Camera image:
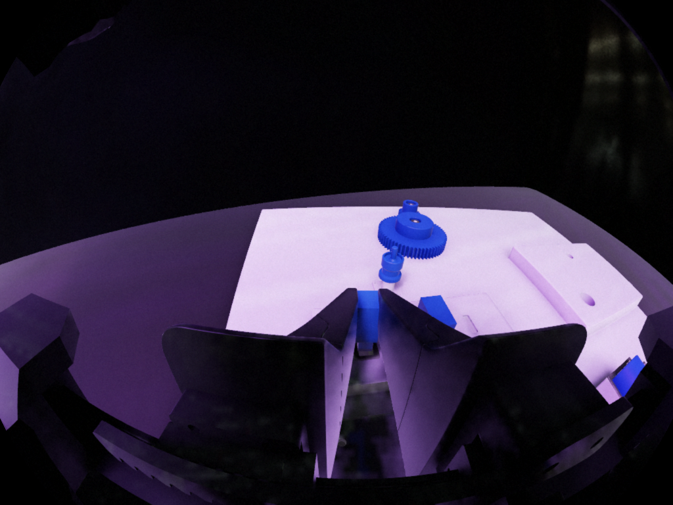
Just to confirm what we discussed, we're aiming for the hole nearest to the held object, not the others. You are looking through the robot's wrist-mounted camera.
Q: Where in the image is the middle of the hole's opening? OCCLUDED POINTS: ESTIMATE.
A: (363, 339)

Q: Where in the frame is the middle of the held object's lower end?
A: (364, 335)

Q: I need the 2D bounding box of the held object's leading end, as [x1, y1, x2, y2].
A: [356, 320, 371, 351]

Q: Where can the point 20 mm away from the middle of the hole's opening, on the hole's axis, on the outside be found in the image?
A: (367, 312)

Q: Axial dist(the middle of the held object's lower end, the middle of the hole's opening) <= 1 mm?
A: No

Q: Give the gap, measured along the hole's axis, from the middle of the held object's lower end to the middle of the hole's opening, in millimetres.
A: 6

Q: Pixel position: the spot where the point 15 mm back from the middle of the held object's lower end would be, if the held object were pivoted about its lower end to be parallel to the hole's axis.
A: (367, 313)

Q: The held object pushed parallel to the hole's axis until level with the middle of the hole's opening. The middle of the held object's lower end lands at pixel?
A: (362, 342)

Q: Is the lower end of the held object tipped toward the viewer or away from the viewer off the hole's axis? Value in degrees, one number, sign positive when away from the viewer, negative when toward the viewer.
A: 5

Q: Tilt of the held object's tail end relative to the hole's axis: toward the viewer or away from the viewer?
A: Toward

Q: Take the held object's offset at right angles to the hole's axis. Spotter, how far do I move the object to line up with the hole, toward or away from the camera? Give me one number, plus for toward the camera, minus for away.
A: -2 mm

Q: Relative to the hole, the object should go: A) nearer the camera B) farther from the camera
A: B

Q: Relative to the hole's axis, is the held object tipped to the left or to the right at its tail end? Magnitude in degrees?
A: 1° left

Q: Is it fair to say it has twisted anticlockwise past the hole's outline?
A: No

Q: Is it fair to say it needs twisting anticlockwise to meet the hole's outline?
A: Yes
